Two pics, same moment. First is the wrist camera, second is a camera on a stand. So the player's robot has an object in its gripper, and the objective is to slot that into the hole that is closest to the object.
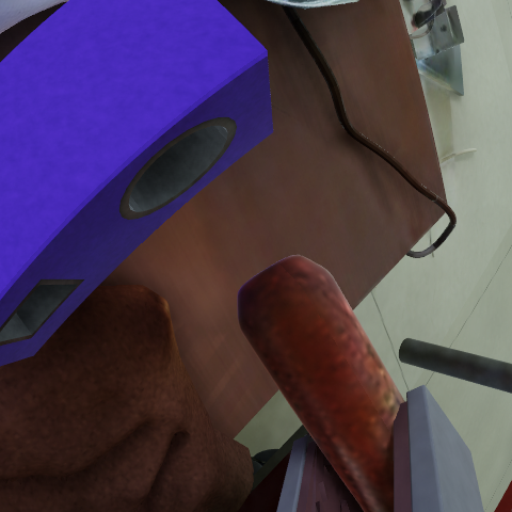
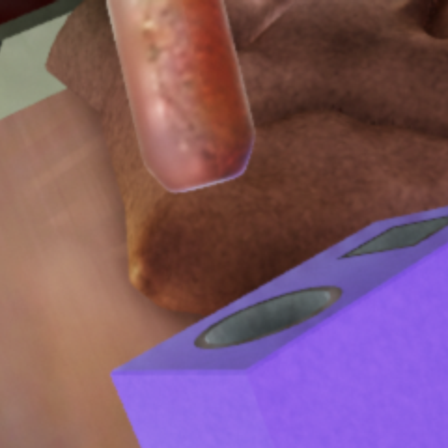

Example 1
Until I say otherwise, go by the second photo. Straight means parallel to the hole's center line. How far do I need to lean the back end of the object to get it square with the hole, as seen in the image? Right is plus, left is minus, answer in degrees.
-8°
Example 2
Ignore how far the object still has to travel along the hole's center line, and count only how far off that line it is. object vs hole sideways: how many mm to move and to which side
1.3 mm, right
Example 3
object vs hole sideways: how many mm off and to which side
1.3 mm, left
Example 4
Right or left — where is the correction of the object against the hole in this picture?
Right
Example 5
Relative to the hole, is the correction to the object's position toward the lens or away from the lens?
Toward the lens
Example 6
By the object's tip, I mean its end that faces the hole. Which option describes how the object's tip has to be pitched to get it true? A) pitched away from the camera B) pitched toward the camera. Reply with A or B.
A
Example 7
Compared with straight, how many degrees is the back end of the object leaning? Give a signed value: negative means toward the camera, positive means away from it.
+5°
